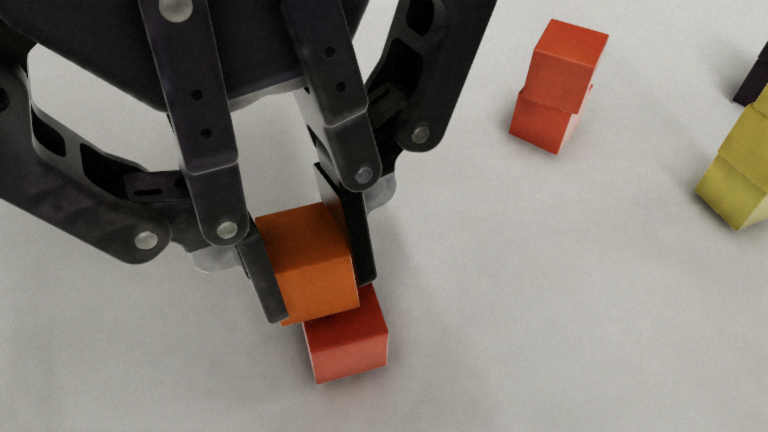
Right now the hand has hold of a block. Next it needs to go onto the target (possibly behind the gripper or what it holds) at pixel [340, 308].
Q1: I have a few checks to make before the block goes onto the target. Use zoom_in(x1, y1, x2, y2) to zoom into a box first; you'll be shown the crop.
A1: zoom_in(200, 150, 440, 390)
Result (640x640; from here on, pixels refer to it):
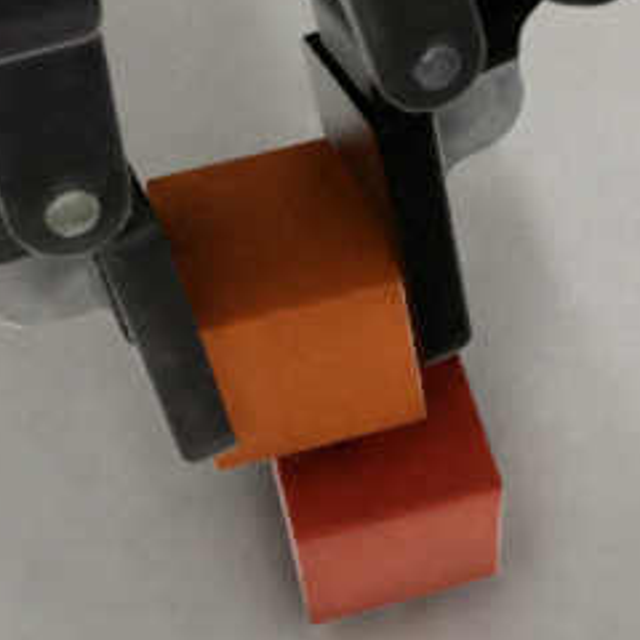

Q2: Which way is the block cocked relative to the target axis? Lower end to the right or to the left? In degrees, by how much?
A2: Right, 5°

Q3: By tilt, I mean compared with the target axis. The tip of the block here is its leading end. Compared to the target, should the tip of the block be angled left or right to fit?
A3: Left.

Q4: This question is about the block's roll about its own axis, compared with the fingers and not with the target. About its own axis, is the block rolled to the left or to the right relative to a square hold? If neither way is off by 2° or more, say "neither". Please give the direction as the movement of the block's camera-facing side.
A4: Left

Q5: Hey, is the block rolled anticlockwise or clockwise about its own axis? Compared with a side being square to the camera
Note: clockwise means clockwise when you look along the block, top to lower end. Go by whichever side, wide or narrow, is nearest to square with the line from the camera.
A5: Clockwise

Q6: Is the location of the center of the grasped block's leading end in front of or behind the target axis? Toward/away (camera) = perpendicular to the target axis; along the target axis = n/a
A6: Behind

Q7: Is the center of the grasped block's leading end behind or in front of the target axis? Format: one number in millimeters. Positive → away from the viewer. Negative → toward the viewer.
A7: 7

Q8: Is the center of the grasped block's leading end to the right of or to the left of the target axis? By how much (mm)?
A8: Left, 8 mm

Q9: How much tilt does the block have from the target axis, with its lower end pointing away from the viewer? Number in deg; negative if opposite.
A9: -6

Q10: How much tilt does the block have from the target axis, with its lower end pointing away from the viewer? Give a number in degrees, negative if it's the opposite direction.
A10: -6

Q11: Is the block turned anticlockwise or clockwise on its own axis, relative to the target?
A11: Clockwise
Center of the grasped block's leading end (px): (304, 365)
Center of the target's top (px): (375, 423)
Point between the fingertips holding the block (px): (305, 358)
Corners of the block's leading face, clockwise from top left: (190, 314), (384, 266), (428, 420), (216, 476)
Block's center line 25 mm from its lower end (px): (268, 231)
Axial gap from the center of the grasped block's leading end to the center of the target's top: 3 mm
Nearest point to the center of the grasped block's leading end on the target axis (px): (374, 409)
